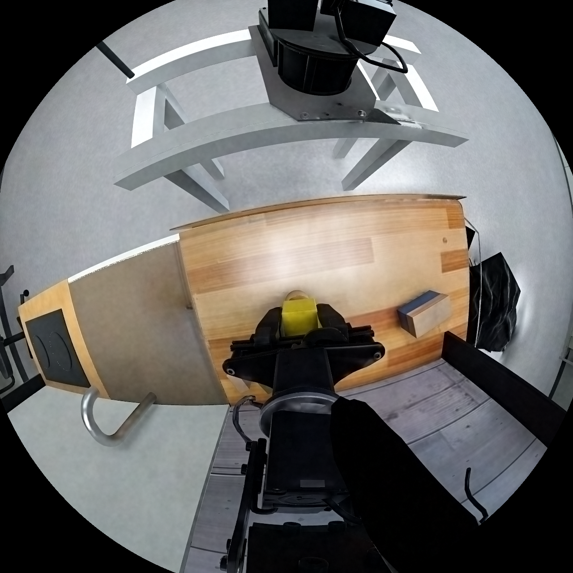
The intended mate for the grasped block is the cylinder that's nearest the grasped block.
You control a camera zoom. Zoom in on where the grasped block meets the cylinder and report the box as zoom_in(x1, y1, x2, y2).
zoom_in(240, 260, 340, 360)
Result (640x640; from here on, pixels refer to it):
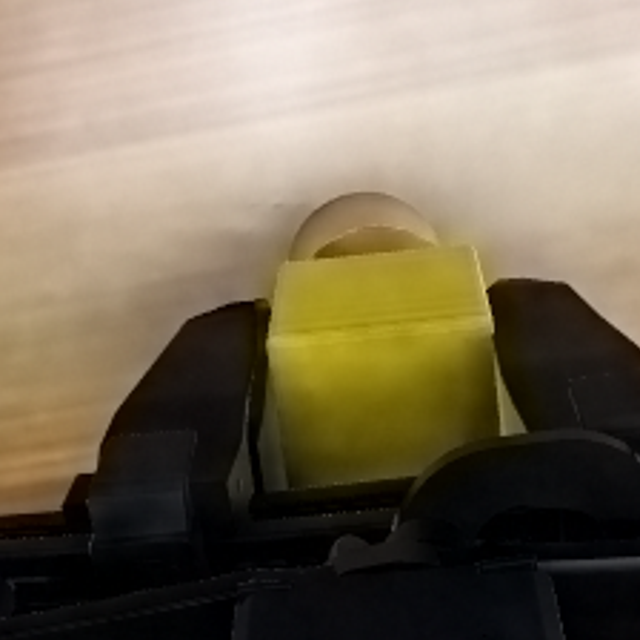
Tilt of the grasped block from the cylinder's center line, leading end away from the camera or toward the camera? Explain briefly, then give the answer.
If it were straight, the grasped block would be seen about 18° from end-on
It's seen about 23° from end-on
Its back end leans 23 - 18 = 5° away from the camera, so its leading end points toward the camera
So: toward
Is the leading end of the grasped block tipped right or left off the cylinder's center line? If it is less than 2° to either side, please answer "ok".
right
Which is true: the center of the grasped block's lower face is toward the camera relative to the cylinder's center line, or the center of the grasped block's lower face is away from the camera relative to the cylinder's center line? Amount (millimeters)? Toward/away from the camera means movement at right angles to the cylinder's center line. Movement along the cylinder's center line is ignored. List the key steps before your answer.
Leading end at x=386, y=347, cylinder at x=377, y=314
Gap along the axis ≈ 18.3 mm
Pushed straight on, it lands at x=376, y=313
Its miss has a component of 0.7 px toward the camera
Scale that way ≈ 6.17 px/mm
Offset = 0.7 / 6.17 = 0.1 mm
So: 0.1 mm toward
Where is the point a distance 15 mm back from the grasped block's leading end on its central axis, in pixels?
x=388, y=391
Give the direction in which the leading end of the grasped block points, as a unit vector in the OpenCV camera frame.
[0.04, -0.26, 0.96]
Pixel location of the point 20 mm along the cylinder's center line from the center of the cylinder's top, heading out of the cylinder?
x=388, y=351
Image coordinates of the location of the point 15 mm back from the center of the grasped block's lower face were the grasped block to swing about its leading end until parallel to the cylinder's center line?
x=395, y=380
